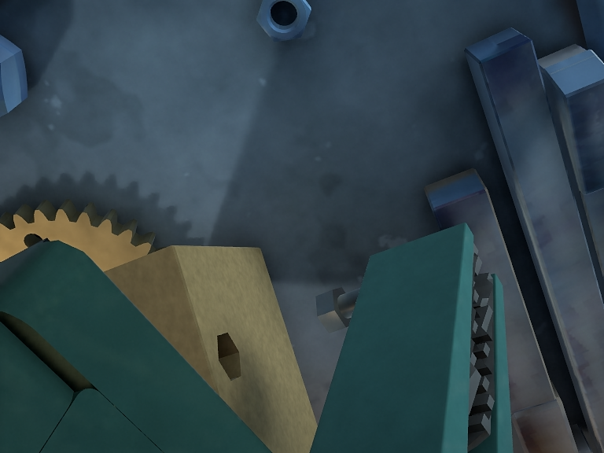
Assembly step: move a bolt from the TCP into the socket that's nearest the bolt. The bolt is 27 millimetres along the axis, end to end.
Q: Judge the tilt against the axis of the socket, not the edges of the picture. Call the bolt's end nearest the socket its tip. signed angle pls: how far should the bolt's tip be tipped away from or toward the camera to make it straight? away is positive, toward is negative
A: -12°

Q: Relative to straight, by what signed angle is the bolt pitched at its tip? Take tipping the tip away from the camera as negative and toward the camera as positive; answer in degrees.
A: -12°

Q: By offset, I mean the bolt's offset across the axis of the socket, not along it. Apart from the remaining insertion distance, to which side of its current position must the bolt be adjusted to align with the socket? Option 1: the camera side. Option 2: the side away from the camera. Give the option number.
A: 1

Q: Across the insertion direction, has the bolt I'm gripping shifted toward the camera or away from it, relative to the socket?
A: It has shifted away from the camera.
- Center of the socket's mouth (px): (229, 356)
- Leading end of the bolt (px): (327, 313)
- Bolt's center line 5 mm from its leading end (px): (343, 306)
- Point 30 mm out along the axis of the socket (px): (336, 321)
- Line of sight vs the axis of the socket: 65°
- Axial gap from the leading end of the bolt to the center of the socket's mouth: 27 mm
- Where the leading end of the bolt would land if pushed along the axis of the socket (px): (231, 344)
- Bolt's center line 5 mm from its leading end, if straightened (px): (345, 306)
